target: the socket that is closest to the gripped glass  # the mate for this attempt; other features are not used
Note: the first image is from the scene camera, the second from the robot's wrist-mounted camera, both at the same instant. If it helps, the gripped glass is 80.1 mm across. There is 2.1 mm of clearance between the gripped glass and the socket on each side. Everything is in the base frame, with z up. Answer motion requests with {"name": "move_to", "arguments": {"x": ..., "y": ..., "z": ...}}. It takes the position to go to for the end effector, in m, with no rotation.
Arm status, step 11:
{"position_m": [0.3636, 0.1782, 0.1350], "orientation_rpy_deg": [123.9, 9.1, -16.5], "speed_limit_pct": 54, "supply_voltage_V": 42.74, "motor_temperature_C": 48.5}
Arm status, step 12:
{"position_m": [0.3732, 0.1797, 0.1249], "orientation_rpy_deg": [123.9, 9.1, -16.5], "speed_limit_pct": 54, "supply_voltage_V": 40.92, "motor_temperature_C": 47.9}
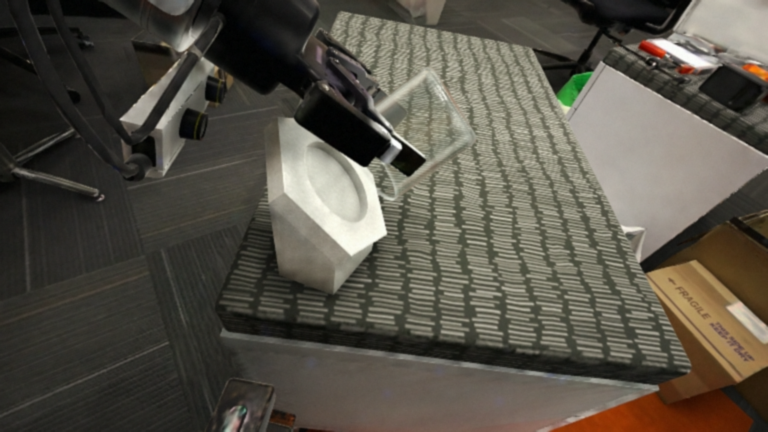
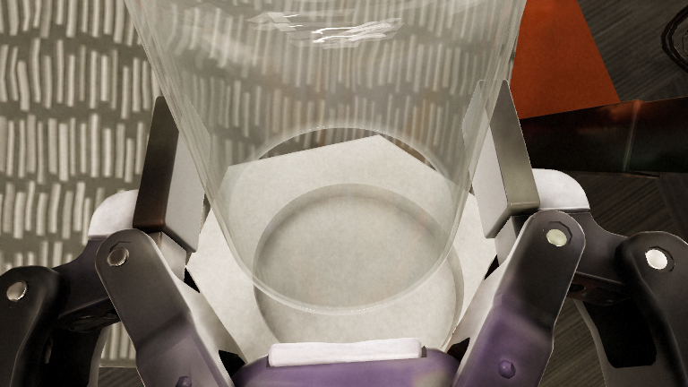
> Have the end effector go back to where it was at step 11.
{"name": "move_to", "arguments": {"x": 0.3636, "y": 0.1782, "z": 0.1350}}
